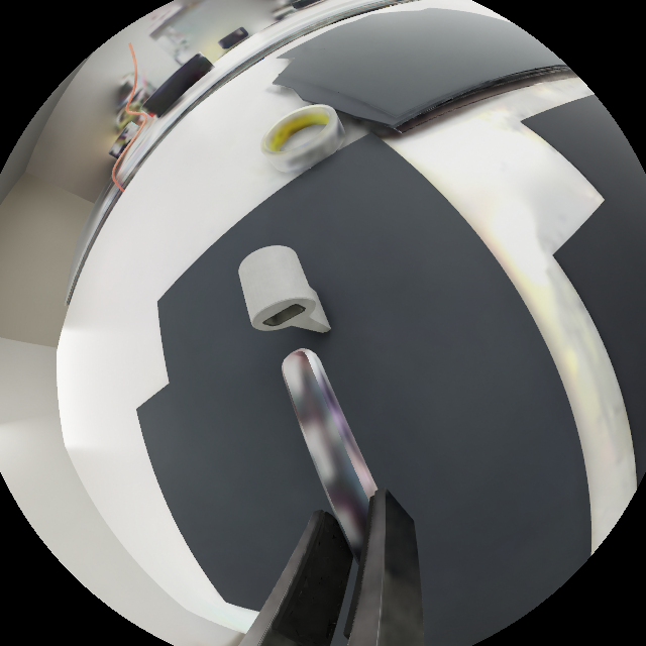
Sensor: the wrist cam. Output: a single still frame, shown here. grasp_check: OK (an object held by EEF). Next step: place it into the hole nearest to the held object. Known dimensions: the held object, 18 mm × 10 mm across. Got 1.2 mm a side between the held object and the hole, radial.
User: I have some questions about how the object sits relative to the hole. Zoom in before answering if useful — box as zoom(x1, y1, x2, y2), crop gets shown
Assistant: zoom(110, 260, 400, 550)
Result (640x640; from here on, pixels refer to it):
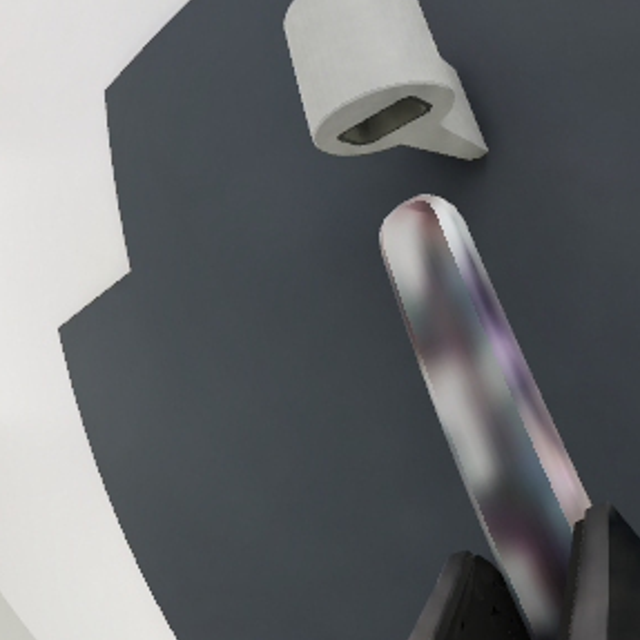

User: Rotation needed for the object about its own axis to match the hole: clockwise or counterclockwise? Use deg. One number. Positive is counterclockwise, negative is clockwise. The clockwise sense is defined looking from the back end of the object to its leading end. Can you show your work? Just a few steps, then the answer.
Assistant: Across its leading end, its midline runs from (391, 221) to (433, 193)
Matched to the hole, that would run from (391, 221) to (433, 193)
So it's rolled about 0°
Answer: 0

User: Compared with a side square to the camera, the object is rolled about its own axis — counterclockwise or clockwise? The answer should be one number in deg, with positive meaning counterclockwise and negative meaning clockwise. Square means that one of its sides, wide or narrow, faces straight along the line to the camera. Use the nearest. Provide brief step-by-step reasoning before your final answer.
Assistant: Across its leading end, its midline runs from (391, 221) to (433, 193)
Square to the camera, that would run from (386, 217) to (437, 198)
So it's rolled about 26° counterclockwise
Answer: 26

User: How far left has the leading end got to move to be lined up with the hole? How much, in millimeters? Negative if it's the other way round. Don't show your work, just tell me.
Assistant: -0.6

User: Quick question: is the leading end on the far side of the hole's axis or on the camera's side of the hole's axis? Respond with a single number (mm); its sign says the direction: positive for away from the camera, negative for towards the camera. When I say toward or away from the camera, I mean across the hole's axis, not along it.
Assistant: -7.3

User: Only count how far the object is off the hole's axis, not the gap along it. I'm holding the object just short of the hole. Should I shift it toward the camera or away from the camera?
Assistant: I should shift it away from the camera.

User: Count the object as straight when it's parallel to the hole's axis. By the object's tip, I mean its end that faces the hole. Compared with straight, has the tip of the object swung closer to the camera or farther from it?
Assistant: farther

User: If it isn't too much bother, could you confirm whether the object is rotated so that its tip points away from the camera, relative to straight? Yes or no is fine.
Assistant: Yes
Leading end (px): (411, 207)
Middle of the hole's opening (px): (385, 122)
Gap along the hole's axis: 24.3 mm
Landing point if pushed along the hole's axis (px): (379, 112)
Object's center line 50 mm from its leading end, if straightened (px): (491, 422)
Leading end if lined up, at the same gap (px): (416, 213)
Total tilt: 19°
